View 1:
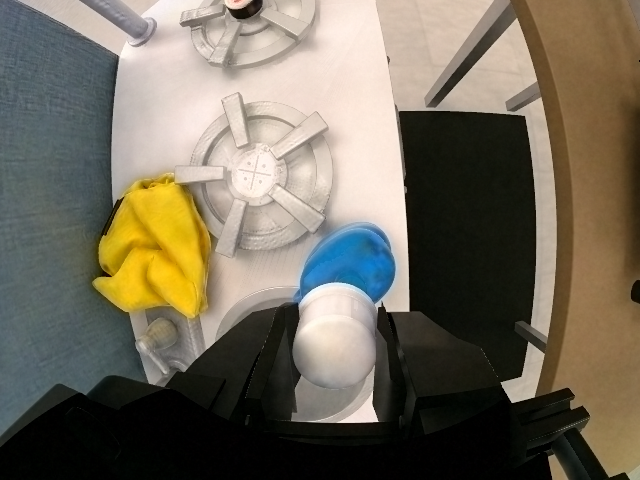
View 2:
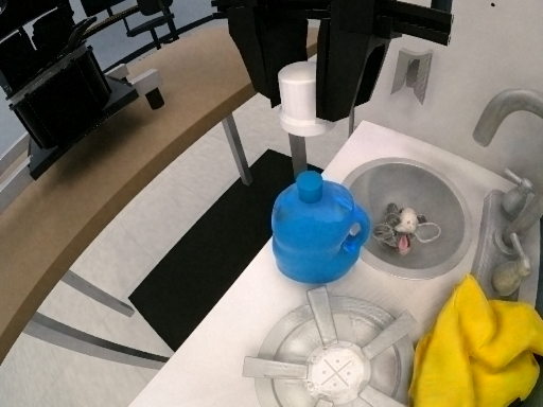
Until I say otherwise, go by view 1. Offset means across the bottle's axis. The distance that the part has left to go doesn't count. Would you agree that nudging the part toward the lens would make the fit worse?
Yes
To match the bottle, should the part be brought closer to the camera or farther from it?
Farther
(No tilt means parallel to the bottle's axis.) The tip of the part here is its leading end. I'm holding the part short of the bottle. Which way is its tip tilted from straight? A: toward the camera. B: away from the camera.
B
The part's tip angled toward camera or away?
away
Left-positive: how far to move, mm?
-4.9 mm
